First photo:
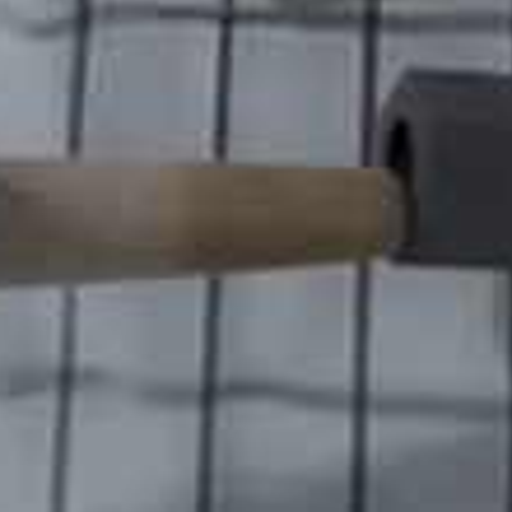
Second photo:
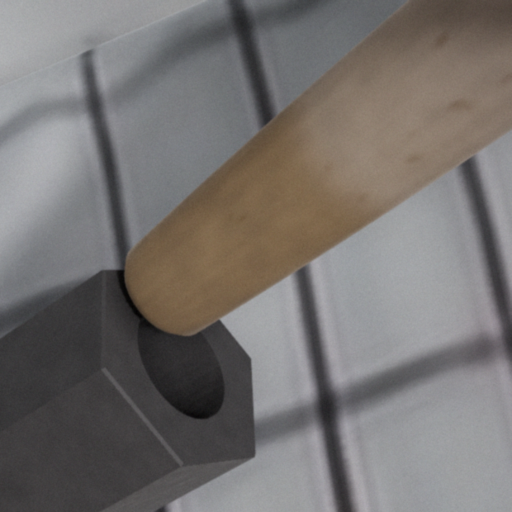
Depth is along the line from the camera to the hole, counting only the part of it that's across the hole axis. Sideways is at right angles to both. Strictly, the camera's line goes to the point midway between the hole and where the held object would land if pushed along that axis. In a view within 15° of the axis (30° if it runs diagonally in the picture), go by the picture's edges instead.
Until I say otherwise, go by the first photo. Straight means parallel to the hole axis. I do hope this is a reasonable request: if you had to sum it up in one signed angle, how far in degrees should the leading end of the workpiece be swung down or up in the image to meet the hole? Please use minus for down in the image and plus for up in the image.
-4°
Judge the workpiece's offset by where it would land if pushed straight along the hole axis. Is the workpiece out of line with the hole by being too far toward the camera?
Yes
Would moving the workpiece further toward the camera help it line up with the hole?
No
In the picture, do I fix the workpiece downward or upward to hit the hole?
Fix it upward in the picture.
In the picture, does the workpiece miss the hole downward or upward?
It misses downward in the picture.
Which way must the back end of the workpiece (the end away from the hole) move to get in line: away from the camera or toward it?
Away from the camera
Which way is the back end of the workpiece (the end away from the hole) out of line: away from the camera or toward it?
Toward it
